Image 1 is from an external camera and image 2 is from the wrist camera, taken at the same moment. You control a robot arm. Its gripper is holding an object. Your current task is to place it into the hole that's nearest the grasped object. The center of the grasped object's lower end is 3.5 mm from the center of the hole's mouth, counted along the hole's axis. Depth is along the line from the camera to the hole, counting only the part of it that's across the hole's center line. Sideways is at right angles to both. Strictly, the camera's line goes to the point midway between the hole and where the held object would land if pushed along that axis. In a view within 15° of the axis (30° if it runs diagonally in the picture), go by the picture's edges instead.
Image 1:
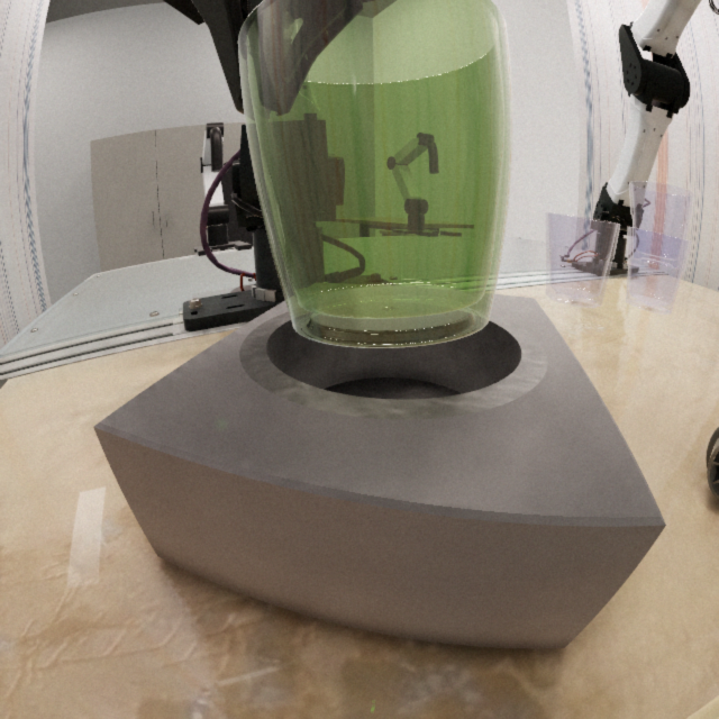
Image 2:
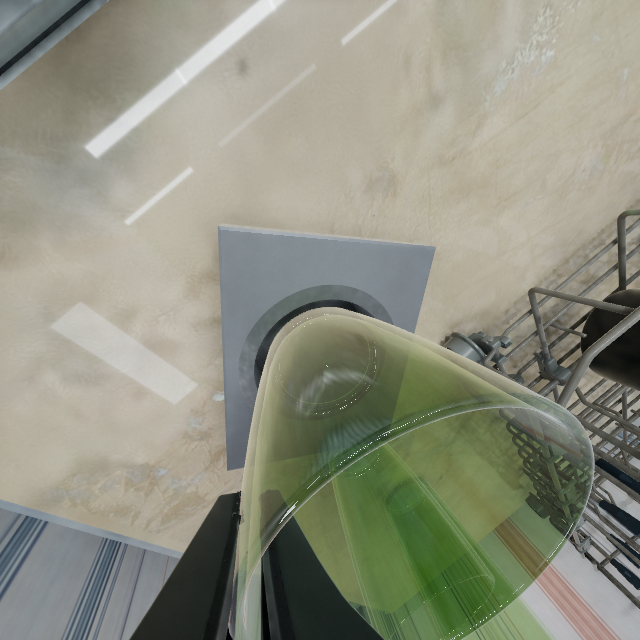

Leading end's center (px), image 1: (390, 318)
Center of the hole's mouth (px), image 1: (394, 335)
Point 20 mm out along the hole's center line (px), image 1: (395, 270)
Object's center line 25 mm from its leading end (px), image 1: (387, 239)
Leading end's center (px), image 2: (324, 361)
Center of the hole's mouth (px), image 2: (324, 365)
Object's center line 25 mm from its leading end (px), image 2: (338, 386)
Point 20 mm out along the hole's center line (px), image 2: (337, 386)
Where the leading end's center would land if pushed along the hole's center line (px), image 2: (322, 357)
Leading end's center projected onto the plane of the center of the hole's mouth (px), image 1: (390, 329)
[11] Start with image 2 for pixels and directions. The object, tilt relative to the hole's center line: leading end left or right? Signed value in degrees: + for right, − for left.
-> 1
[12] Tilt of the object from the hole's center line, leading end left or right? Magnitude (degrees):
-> Right, 1 deg
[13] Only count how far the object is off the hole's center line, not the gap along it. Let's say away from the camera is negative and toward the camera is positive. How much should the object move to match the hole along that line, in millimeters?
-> -5.3 mm
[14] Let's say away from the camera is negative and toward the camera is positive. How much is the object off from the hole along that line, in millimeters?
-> +5.3 mm
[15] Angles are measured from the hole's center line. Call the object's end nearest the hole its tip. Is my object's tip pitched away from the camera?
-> Yes.
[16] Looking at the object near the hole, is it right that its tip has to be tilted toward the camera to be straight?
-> Yes
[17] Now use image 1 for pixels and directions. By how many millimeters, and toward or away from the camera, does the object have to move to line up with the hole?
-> 5.3 mm toward the camera.
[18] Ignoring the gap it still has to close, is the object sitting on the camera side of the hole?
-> No
